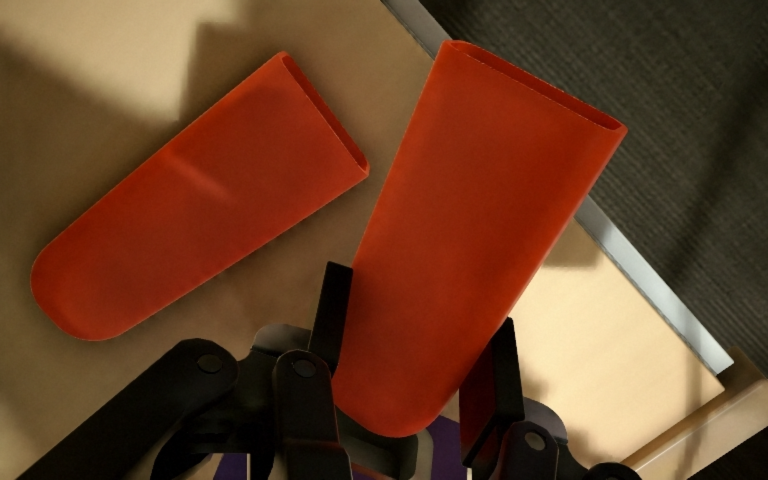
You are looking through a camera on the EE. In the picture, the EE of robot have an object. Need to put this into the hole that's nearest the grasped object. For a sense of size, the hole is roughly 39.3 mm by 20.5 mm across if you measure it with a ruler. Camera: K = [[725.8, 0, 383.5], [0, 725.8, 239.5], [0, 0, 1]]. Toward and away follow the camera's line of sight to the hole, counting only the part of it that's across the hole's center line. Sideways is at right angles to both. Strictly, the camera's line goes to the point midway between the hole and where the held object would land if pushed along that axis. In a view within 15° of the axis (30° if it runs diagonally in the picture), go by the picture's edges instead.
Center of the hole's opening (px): (353, 431)
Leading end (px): (365, 410)
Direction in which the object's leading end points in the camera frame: [-0.39, 0.82, 0.42]
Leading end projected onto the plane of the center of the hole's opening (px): (363, 413)
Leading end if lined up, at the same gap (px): (354, 428)

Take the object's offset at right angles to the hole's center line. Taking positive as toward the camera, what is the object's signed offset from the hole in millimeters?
-8 mm

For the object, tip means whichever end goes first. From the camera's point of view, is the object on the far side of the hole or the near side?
The far side

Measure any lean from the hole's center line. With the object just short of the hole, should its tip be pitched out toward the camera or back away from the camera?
Back away from the camera

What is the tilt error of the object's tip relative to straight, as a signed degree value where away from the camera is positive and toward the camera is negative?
-7°

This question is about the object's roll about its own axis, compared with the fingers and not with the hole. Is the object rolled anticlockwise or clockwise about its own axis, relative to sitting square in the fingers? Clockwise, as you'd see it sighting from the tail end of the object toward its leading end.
Clockwise

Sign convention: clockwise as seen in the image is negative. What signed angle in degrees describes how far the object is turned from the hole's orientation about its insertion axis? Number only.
-24

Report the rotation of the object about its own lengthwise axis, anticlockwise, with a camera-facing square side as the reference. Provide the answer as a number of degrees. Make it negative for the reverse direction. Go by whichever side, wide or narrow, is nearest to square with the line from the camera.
-12
